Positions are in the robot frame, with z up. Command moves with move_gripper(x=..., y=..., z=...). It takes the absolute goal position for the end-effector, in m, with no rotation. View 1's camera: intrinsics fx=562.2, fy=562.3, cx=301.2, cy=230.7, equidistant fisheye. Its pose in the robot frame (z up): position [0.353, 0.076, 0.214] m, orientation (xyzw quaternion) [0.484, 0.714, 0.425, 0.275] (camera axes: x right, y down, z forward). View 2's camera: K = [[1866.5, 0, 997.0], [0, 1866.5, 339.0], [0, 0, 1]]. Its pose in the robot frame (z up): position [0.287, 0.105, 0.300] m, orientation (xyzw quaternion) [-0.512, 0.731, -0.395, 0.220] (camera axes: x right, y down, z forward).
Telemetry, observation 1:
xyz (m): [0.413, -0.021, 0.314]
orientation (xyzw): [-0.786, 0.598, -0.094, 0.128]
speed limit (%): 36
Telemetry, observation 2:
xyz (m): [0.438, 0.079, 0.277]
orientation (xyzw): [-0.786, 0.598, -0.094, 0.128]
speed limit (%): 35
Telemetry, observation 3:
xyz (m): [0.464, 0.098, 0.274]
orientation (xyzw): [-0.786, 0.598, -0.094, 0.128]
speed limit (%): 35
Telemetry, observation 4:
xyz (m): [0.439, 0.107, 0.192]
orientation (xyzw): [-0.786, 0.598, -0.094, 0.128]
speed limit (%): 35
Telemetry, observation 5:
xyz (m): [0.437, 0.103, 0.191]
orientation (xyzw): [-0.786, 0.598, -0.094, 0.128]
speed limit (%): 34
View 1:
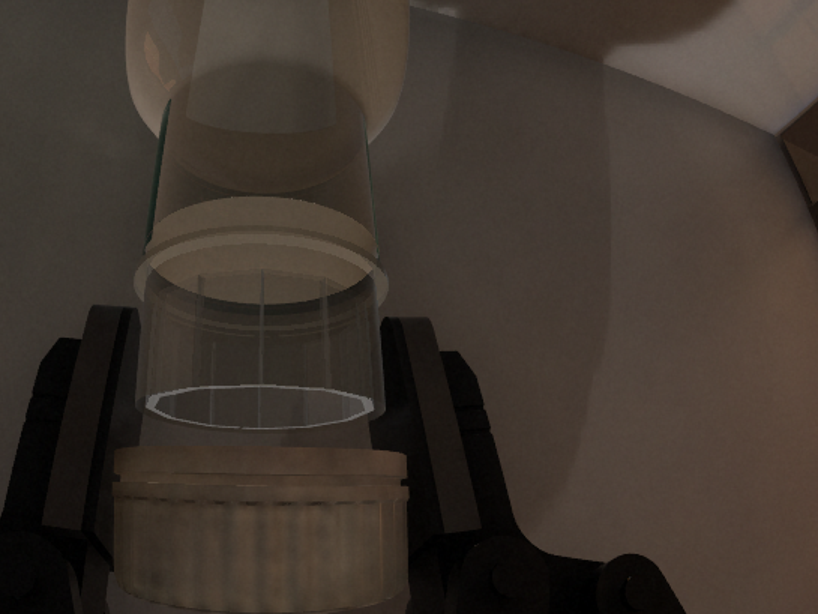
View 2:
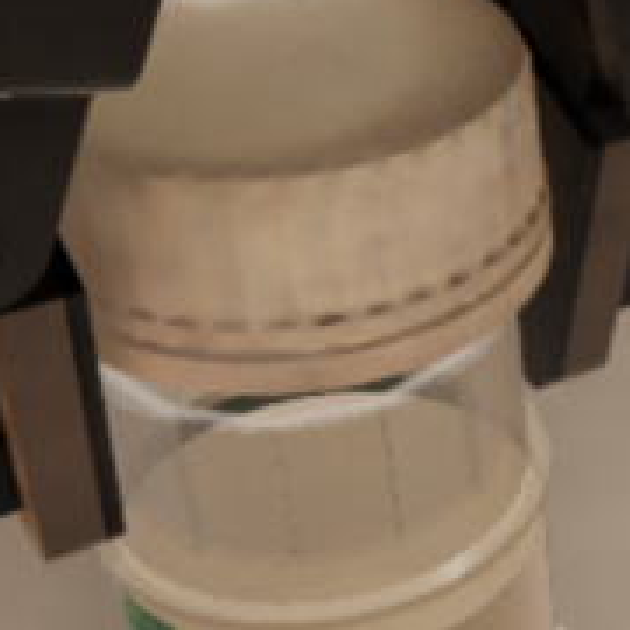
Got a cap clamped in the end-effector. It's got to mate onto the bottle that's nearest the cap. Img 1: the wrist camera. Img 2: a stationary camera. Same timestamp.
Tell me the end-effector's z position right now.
0.191 m

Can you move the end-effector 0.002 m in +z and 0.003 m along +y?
move_gripper(x=0.437, y=0.106, z=0.193)
